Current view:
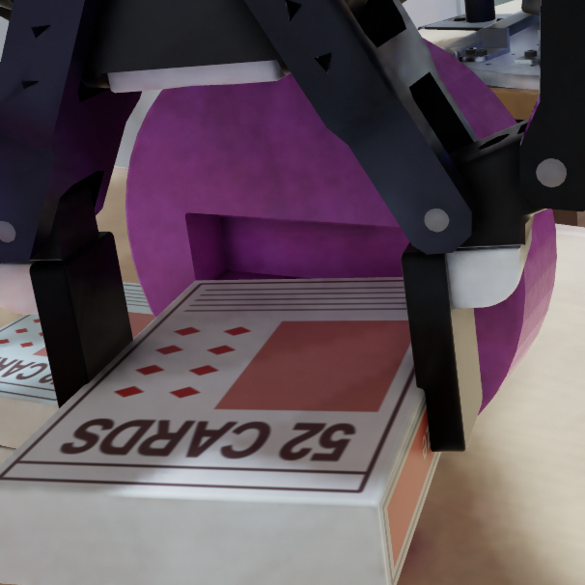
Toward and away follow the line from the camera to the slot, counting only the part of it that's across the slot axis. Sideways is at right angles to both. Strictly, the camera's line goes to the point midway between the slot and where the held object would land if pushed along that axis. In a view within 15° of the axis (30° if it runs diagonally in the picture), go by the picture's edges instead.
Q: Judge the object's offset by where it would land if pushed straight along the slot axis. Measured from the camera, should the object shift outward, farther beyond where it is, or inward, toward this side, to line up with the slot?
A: Outward

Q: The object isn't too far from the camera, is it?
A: No, it isn't.

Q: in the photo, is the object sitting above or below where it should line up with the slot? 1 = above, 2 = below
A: 2

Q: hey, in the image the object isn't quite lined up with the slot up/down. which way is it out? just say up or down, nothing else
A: down

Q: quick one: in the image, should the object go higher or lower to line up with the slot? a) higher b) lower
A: a

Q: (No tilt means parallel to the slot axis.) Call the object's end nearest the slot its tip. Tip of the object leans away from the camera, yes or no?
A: Yes
